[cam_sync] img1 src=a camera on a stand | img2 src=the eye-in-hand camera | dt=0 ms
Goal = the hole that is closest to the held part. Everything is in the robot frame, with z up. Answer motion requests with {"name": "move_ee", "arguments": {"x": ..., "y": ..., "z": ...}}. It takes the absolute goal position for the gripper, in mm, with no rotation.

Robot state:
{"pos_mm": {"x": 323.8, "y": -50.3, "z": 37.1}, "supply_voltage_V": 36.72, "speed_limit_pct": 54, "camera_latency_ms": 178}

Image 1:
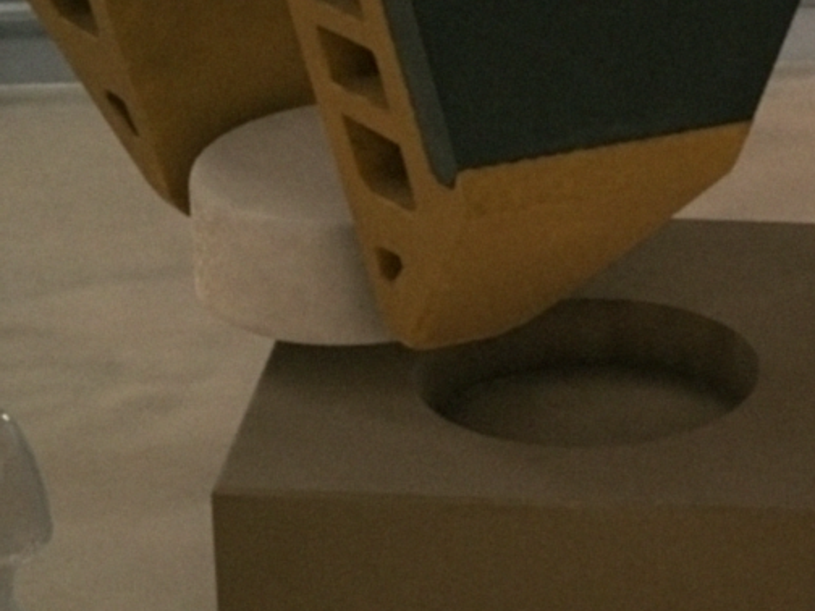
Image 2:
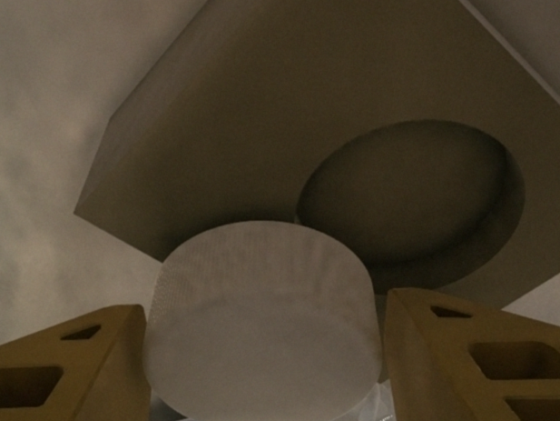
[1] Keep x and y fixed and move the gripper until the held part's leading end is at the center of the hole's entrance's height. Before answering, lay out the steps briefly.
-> Now at {"x": 323.8, "y": -50.3, "z": 37.1}
Move by {"x": 0.0, "y": 0.0, "z": -5.8}
x: 323.8 + 0.0 = 323.8
y: -50.3 + 0.0 = -50.3
z: 37.1 - 5.8 = 31.3
Answer: {"name": "move_ee", "arguments": {"x": 323.8, "y": -50.3, "z": 31.3}}
